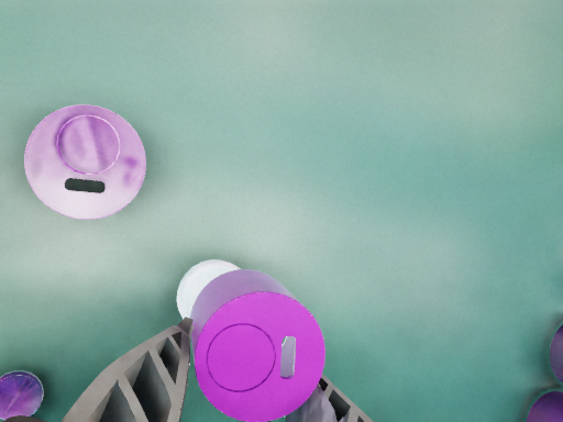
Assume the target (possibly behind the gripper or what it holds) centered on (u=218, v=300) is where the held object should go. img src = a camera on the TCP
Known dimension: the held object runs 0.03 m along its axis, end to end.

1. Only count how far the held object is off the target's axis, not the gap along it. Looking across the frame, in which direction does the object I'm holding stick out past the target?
To the right.

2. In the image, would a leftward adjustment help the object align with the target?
Yes

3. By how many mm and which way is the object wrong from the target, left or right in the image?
1.2 mm right

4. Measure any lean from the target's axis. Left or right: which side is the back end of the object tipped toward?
Left

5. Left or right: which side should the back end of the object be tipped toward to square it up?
Right

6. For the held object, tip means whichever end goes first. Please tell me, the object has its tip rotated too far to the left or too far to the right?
Too far to the right.

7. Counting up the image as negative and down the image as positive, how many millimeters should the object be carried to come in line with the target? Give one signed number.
-1.4 mm

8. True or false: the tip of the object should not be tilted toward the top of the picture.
True

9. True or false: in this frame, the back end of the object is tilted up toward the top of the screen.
False

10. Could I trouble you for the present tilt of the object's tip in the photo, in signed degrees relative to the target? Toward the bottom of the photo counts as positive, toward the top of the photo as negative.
-2°
